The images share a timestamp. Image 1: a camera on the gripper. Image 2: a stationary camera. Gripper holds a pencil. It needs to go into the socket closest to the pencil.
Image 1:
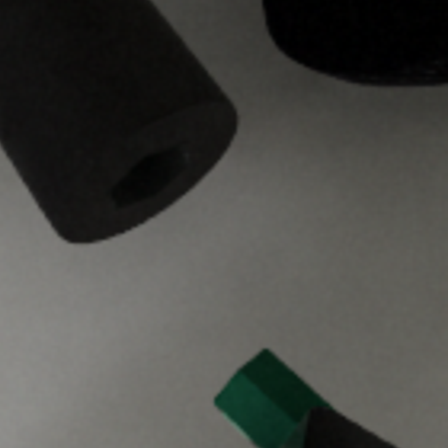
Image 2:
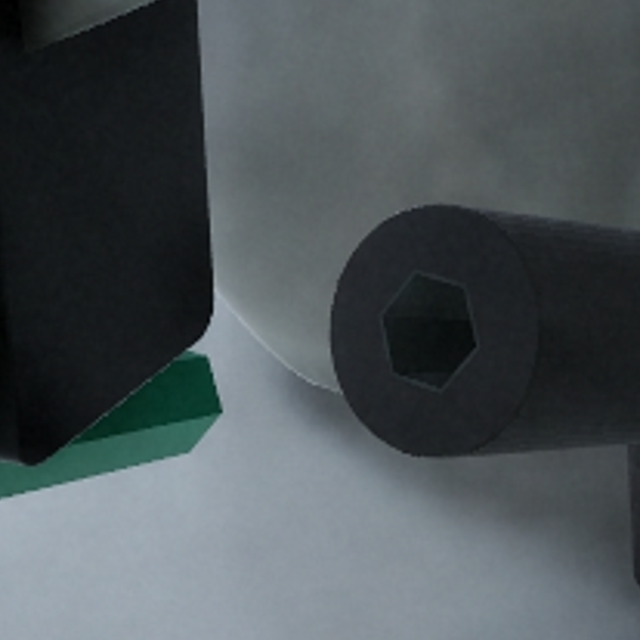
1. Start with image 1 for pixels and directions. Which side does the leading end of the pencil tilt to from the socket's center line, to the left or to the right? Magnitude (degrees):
Left, 11 deg
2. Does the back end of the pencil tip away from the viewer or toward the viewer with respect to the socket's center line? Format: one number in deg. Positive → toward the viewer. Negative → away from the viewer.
2
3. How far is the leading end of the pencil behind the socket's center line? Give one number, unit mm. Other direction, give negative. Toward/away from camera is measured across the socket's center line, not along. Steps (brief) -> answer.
Image 1: leading end at [239, 377], socket at [150, 176]
Image 2: leading end at [178, 395], socket at [428, 330]
Let g be the gap along the axis, d the offset away from image 1's camera, and s the offset to the right in image 1
s ≈ -4.2 mm
In image 1 it looks 20.3 mm out along the axis: 0.93 g + 0.36 d + 0.01 s = 20.3
In image 2 it looks 5.2 mm across the axis (down is positive): 0.79 d + 0.61 s = 5.2
Solving: g = 18.1 mm, d = 9.8 mm
So: 9.8
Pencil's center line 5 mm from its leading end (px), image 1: [277, 413]
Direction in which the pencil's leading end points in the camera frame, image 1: [-0.73, -0.63, 0.29]
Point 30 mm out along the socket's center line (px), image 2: [156, 323]
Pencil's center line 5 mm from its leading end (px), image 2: [139, 403]
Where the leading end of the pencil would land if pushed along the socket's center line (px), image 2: [331, 392]
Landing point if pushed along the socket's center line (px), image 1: [135, 231]
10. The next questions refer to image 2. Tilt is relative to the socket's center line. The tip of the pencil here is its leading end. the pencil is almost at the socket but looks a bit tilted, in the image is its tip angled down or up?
its tip is angled up.
